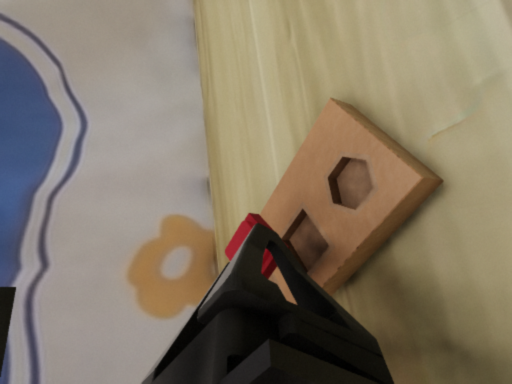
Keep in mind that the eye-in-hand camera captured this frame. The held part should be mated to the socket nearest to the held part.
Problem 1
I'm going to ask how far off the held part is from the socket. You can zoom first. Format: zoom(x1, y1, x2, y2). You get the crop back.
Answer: zoom(190, 150, 340, 300)
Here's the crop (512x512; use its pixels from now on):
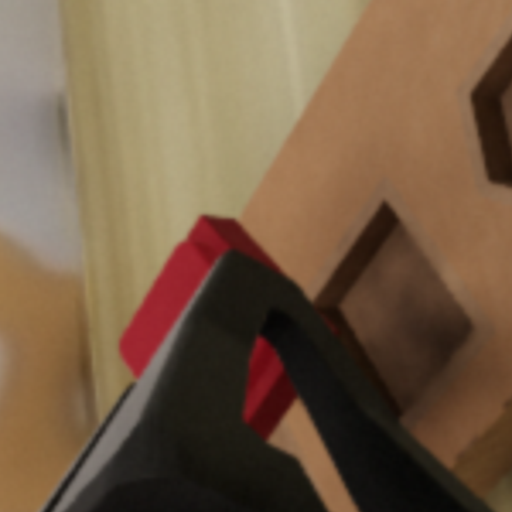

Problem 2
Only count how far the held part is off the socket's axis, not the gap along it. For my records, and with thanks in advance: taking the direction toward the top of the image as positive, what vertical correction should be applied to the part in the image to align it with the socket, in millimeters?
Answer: +3.0 mm

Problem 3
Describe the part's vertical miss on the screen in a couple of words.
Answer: Too far down

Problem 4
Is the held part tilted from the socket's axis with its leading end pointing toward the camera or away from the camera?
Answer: away

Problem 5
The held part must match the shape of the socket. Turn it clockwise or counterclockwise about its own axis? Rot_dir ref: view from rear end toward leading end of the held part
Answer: clockwise
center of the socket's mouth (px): (384, 316)
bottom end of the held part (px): (242, 341)
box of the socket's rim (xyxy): [308, 198, 476, 437]
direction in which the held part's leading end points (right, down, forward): [0.68, 0.13, 0.72]

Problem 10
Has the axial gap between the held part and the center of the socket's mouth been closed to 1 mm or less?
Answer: no
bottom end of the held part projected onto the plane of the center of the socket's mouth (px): (385, 332)
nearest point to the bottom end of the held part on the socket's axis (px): (241, 324)
